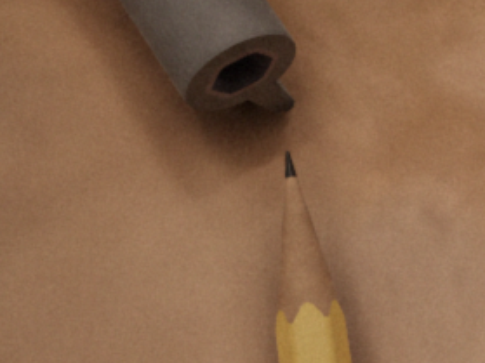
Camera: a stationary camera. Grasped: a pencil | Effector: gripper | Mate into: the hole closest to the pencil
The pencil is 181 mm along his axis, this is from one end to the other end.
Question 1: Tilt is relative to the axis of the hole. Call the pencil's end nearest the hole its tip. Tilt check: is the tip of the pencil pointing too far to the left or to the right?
right

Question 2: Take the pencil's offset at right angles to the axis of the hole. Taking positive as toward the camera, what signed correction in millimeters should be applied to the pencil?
-4.4 mm

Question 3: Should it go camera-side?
No.

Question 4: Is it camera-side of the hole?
Yes.

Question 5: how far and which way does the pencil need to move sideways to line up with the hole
0.7 mm right
